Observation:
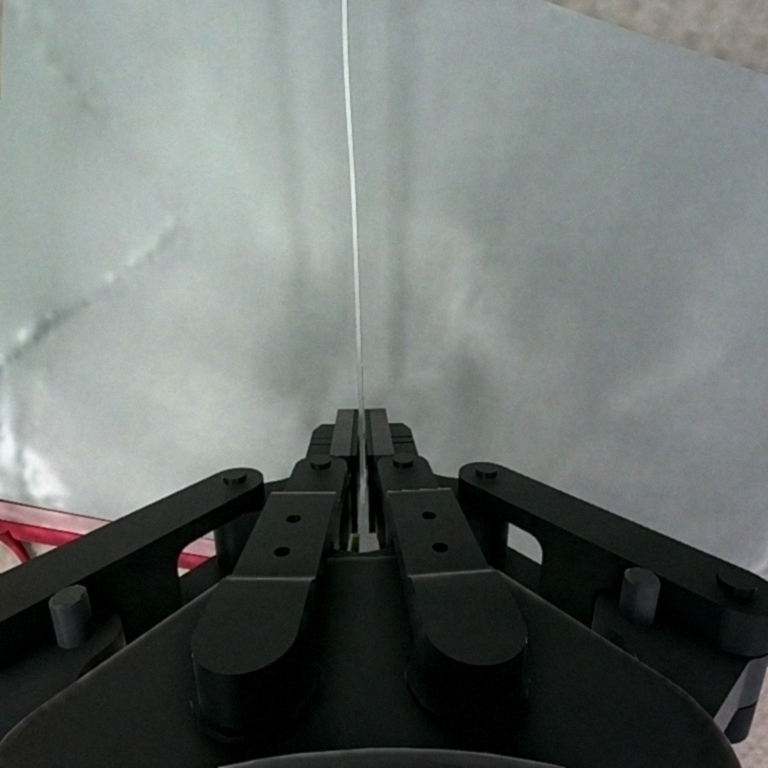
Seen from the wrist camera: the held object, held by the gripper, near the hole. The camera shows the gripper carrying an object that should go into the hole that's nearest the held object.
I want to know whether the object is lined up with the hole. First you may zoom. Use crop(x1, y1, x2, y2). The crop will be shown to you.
crop(180, 310, 460, 590)
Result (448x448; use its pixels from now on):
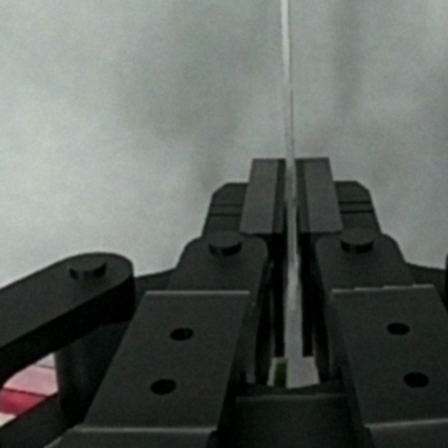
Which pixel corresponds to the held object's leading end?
(292, 306)
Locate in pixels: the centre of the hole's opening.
(279, 382)
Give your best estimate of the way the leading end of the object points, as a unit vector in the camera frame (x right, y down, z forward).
[0.01, 0.94, 0.33]
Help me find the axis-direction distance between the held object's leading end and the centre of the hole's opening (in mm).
19
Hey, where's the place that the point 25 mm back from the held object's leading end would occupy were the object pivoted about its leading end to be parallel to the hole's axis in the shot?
(292, 197)
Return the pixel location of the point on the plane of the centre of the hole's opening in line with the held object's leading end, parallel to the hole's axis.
(293, 381)
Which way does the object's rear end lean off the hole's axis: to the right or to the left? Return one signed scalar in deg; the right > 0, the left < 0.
-1
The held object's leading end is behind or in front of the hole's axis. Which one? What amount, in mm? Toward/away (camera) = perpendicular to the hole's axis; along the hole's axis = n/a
0 mm
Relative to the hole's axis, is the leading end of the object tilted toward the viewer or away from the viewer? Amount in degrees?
0 degrees
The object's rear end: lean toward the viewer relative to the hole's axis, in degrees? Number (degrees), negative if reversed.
0
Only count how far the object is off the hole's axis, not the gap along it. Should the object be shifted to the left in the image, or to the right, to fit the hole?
It should be shifted to the left.
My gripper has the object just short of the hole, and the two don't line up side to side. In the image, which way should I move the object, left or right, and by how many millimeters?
Left, 3 mm
